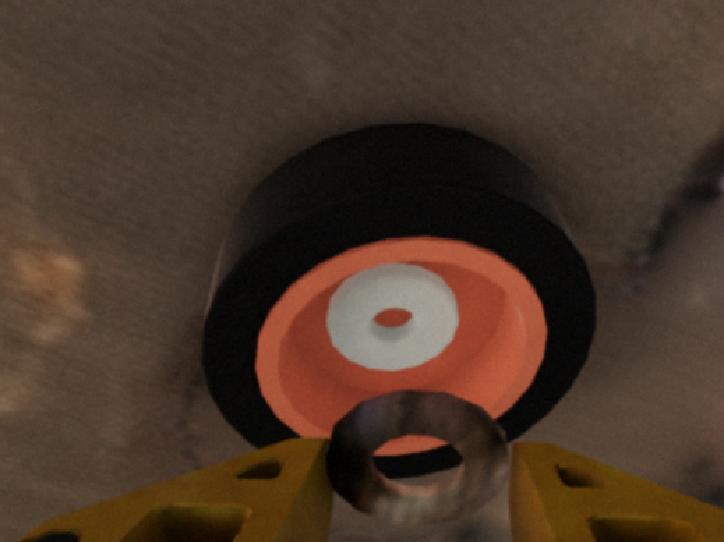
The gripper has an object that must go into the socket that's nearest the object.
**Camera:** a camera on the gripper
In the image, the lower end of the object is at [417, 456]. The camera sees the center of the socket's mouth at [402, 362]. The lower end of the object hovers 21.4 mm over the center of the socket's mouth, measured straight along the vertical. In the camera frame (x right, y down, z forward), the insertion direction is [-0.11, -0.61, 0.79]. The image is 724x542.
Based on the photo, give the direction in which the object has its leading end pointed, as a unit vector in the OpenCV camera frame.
[0.02, -0.53, 0.85]

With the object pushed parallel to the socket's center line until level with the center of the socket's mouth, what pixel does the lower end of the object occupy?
[403, 348]

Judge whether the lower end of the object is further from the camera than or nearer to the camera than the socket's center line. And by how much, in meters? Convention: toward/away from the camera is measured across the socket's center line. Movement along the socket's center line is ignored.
0.0035 m nearer

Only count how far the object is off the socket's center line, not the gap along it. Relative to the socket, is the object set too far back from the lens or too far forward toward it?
Too far forward toward the lens, 3.5 mm.

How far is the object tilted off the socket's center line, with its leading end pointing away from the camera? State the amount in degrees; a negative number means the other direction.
7

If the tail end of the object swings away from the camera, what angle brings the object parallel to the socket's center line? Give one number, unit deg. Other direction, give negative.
7
